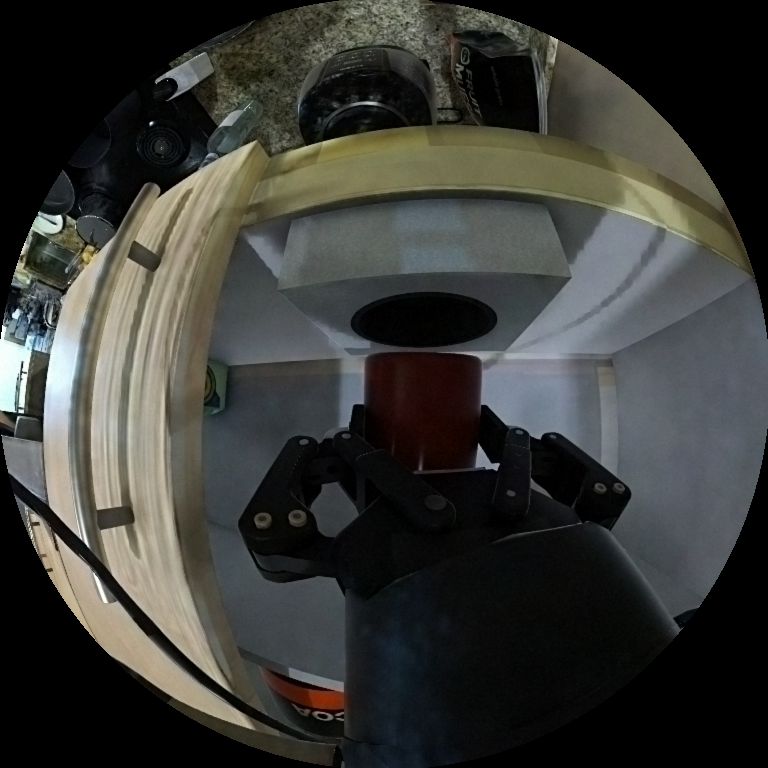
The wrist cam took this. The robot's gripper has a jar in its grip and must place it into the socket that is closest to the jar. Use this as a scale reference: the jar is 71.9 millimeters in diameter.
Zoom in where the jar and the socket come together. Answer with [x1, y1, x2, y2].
[300, 200, 550, 450]
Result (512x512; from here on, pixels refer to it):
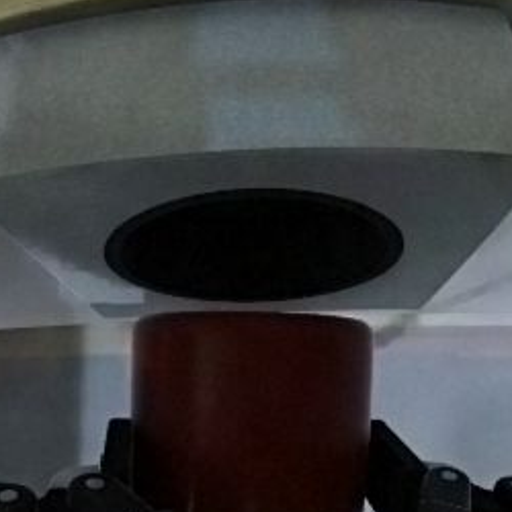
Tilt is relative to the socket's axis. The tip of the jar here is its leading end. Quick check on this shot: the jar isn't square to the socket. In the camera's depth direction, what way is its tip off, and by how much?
Toward the camera, 12°
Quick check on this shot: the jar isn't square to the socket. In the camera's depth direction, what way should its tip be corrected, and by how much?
Away from the camera, 12°
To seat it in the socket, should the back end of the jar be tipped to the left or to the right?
right
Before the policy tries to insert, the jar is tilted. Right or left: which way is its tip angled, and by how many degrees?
Right, 3 degrees
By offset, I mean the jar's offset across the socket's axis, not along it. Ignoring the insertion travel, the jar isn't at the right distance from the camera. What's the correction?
Bring it closer to the camera.
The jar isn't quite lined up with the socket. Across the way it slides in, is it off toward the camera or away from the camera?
away
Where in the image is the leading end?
(253,317)
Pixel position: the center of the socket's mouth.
(254,259)
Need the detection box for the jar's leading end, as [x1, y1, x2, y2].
[137, 310, 368, 322]
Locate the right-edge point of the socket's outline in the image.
(385,257)
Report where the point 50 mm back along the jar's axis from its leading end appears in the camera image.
(247,482)
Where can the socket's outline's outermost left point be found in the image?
(123,265)
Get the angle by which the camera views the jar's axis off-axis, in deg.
87 degrees
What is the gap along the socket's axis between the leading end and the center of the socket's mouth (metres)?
0.0117 m
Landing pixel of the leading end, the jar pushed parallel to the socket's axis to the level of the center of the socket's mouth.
(251,280)
